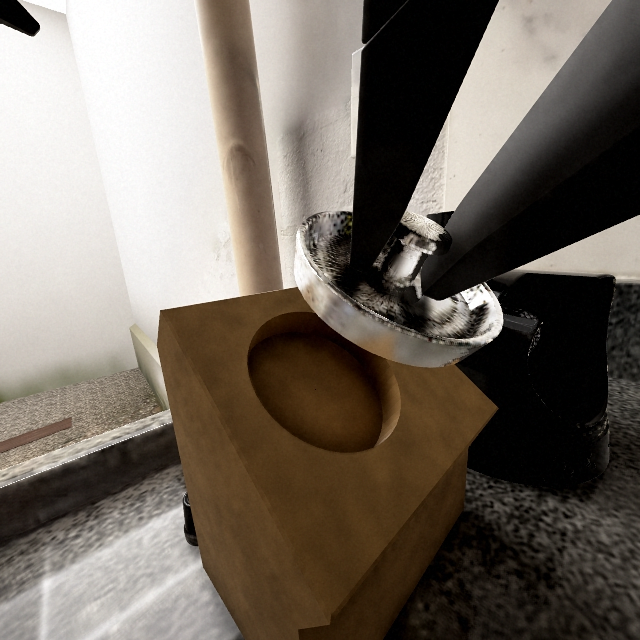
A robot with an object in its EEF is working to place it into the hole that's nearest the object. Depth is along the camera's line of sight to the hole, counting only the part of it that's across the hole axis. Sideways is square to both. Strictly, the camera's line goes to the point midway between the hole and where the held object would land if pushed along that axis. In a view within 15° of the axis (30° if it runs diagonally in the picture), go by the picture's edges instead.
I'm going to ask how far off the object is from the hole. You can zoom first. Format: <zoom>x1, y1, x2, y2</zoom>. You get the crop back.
<zoom>130, 170, 500, 540</zoom>
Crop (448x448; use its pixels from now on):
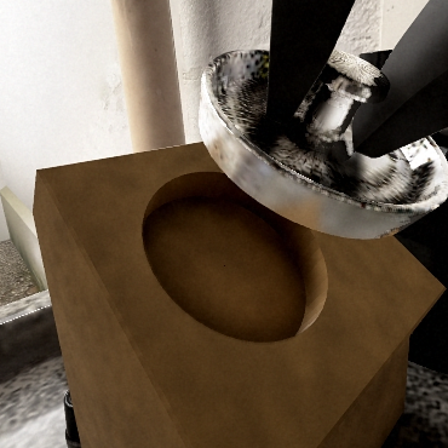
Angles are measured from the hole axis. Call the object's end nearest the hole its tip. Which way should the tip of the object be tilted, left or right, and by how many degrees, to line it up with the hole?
Left, 5 degrees
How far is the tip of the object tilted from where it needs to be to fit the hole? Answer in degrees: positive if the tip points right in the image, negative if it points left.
+5°
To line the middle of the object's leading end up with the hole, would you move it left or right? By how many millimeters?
left, 0.3 mm
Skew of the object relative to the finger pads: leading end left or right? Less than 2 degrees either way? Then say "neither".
neither
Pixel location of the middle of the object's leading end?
(308, 148)
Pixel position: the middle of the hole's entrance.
(241, 242)
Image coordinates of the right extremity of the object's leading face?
(416, 209)
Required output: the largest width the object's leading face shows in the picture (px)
240 px
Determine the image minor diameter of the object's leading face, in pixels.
120 px
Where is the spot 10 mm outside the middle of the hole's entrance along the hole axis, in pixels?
(259, 215)
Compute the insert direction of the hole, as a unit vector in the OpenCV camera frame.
[-0.39, 0.68, 0.62]
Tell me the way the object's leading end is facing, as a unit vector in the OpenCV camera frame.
[-0.31, 0.71, 0.63]
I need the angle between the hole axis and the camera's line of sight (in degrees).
45 degrees
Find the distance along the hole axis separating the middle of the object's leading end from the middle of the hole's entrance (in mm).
30.0 mm
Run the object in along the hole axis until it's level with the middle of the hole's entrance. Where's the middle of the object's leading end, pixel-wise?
(242, 243)
